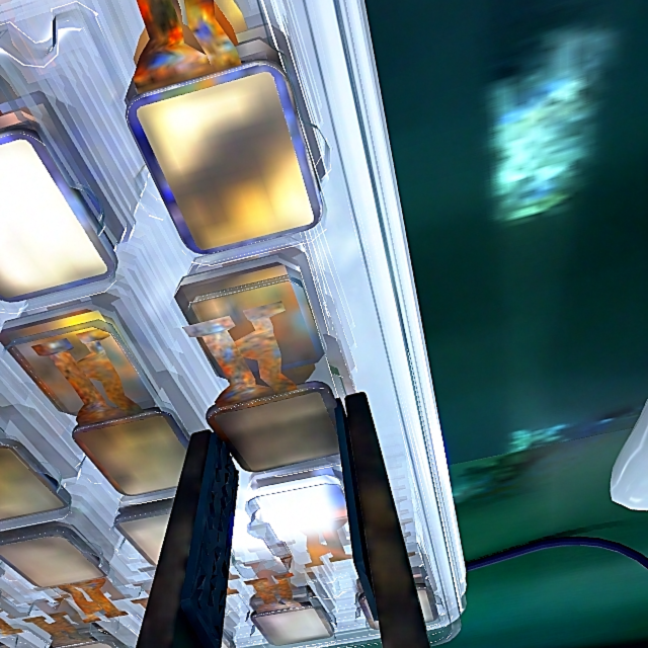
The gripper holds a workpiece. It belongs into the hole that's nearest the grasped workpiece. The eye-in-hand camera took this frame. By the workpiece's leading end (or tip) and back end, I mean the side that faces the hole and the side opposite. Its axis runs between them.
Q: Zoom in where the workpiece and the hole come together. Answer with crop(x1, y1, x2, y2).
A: crop(80, 230, 460, 610)
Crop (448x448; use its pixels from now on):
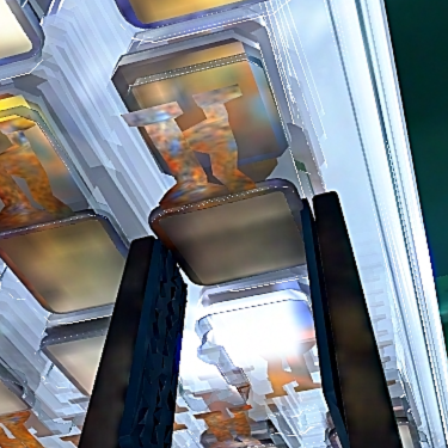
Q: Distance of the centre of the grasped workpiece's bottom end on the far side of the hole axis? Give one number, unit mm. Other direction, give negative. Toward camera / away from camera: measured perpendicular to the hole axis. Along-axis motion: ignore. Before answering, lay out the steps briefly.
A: Leading end at (238, 232), hole at (238, 192)
Gap along the axis ≈ 8.5 mm
Pushed straight in, it lands at (238, 206)
Its miss has a component of 13.4 px to the far side
Scale that way ≈ 2.75 px/mm
Offset = 13.4 / 2.75 = 4.9 mm
Answer: +4.9
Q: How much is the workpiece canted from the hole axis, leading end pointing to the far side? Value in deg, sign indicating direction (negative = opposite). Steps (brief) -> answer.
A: If it were straight, the workpiece would be seen about 50° from end-on
It's seen about 59° from end-on
Its back end leans 59 - 50 = 9° to the far side, so its leading end points to the near side
Answer: -9
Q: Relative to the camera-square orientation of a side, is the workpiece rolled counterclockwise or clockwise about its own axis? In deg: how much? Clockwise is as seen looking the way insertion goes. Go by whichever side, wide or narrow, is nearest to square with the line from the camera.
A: counterclockwise, 13 degrees
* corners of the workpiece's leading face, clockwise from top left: (140, 208), (291, 172), (321, 253), (195, 281)
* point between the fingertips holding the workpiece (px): (243, 246)
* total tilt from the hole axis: 10 degrees
